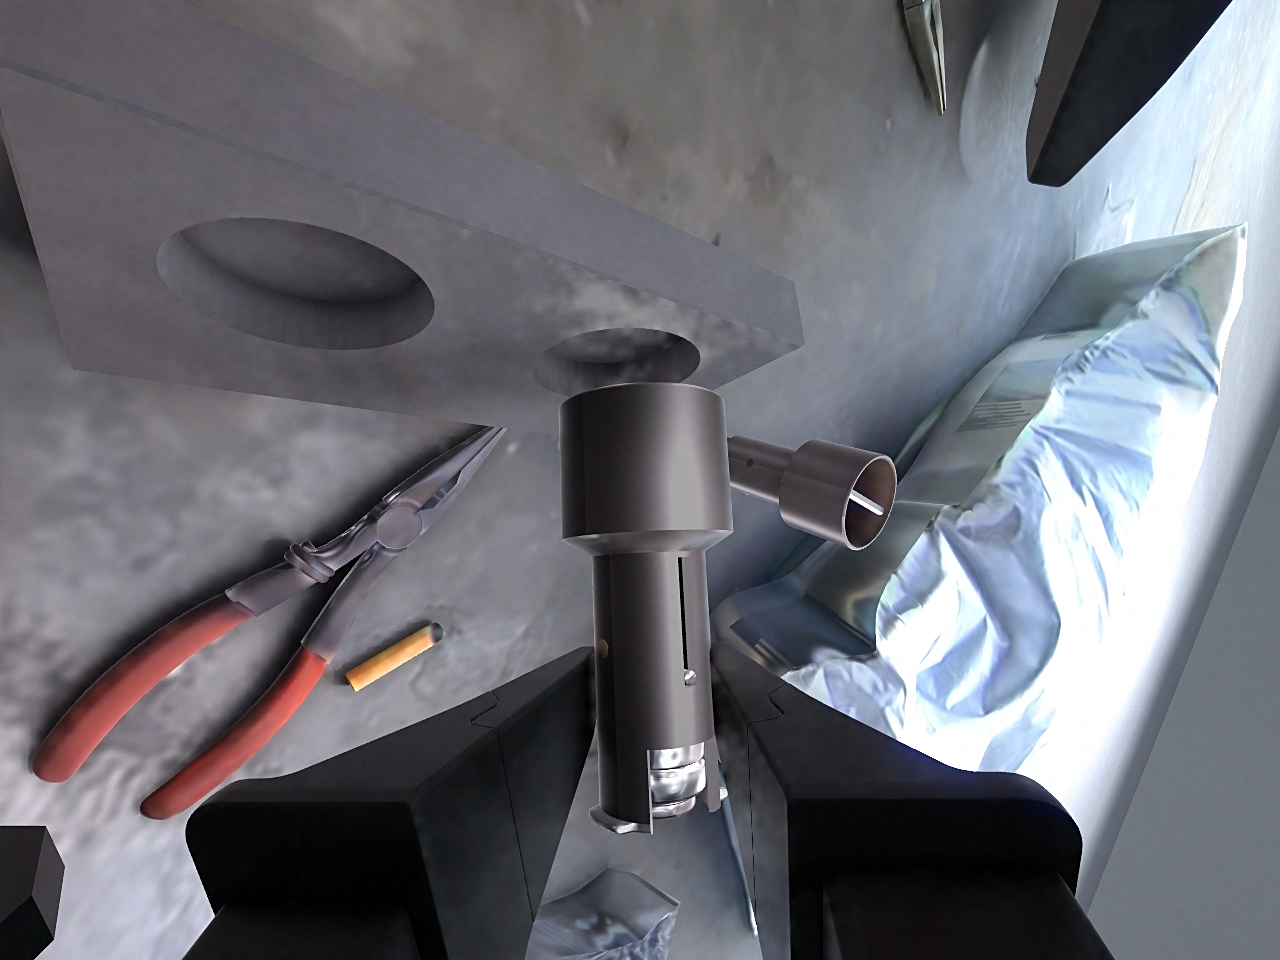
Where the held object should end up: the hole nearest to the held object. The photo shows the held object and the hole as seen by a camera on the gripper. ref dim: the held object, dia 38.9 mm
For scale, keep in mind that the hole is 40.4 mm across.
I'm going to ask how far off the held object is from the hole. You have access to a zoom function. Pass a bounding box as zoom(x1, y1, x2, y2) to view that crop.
zoom(160, 230, 880, 950)
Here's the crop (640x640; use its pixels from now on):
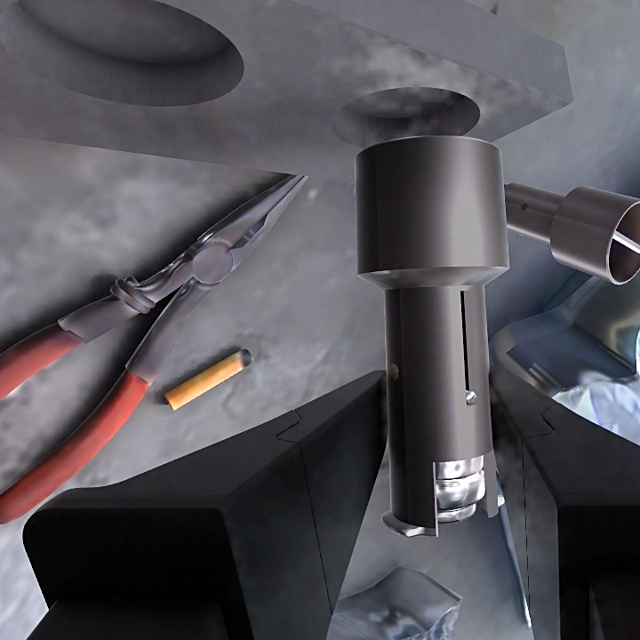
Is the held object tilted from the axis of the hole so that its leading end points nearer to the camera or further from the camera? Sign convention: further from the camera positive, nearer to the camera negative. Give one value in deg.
-4
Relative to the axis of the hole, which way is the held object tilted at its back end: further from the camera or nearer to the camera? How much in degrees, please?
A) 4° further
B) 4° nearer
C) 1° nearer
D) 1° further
A
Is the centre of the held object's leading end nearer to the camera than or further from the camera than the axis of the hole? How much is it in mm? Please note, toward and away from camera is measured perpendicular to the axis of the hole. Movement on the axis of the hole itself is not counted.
Further, 0.1 mm
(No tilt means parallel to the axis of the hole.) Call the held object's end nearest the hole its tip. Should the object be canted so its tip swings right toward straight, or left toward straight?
Left
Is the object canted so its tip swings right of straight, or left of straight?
Right
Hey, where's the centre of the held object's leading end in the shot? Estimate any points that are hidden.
[427, 158]
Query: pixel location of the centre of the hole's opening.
[405, 123]
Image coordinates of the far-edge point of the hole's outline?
[409, 150]
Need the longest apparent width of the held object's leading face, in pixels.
147 px
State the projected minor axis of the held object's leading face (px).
41 px
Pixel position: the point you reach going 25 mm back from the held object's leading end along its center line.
[432, 251]
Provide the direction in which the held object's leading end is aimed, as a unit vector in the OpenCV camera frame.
[-0.05, -0.99, 0.16]
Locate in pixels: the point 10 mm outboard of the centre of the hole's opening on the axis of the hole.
[409, 158]
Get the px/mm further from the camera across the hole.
1.5
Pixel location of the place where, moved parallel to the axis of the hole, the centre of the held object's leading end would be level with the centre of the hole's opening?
[424, 121]
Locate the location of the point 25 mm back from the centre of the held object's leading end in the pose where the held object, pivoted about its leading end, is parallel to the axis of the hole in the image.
[436, 250]
